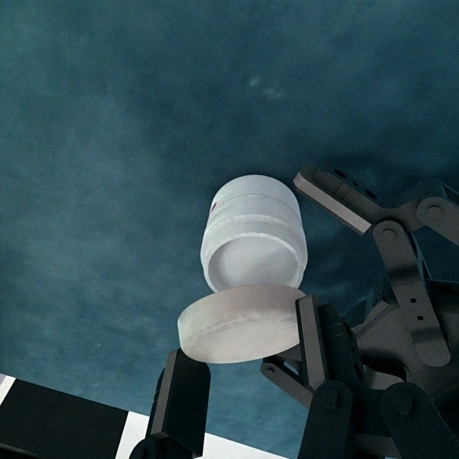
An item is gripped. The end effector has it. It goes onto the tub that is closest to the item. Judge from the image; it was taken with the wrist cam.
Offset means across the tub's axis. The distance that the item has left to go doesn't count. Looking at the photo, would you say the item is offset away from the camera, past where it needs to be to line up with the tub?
Yes
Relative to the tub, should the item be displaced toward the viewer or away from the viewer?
Toward the viewer
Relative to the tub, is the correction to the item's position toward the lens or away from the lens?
Toward the lens
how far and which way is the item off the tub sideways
4 mm left
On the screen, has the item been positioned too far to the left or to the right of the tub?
It has been positioned too far to the left.
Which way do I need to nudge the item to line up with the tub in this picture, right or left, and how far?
Right, 4 mm
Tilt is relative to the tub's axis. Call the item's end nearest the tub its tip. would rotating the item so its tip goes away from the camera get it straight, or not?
yes
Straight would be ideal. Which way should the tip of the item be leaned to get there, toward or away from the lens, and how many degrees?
Away from the lens, 19.6°
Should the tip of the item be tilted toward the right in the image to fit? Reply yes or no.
yes
